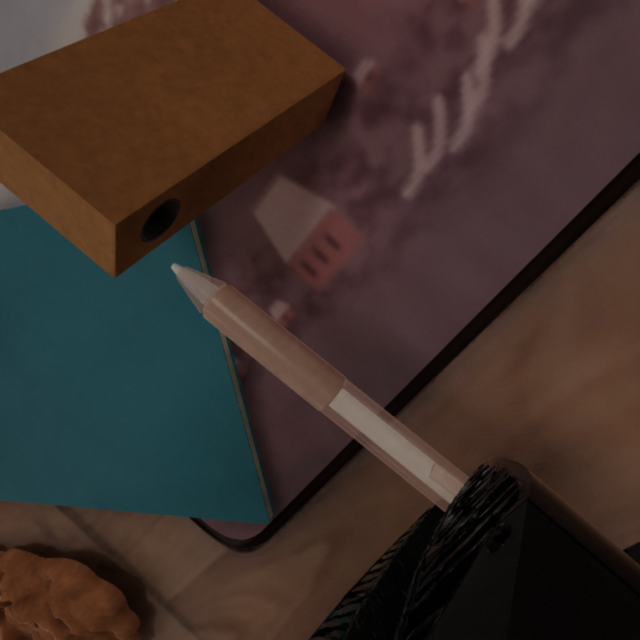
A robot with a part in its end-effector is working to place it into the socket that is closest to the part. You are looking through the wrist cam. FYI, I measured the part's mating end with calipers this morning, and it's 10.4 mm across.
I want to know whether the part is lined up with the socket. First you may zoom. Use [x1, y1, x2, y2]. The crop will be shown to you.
[70, 140, 300, 370]
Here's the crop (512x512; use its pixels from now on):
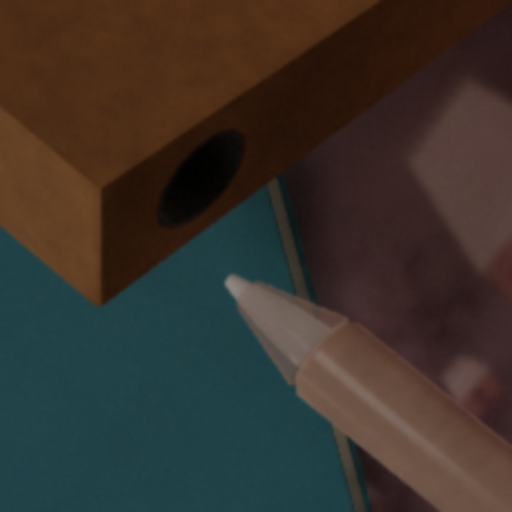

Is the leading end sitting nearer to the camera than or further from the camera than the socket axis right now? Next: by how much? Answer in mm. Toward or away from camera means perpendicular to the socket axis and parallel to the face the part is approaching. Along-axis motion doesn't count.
7.1 mm further

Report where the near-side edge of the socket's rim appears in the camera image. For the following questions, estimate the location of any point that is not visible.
[184, 163]

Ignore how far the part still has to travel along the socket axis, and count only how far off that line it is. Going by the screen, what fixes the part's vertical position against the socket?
Bring it higher

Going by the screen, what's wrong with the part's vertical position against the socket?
It's low

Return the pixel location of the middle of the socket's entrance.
[202, 179]

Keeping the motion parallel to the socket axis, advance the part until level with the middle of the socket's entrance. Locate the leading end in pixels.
[183, 241]

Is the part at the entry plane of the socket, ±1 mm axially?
No

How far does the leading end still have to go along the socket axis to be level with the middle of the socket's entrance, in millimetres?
6.7 mm

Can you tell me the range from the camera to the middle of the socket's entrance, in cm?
13.8 cm

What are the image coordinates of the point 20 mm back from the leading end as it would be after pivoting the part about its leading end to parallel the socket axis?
[365, 392]

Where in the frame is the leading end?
[228, 279]
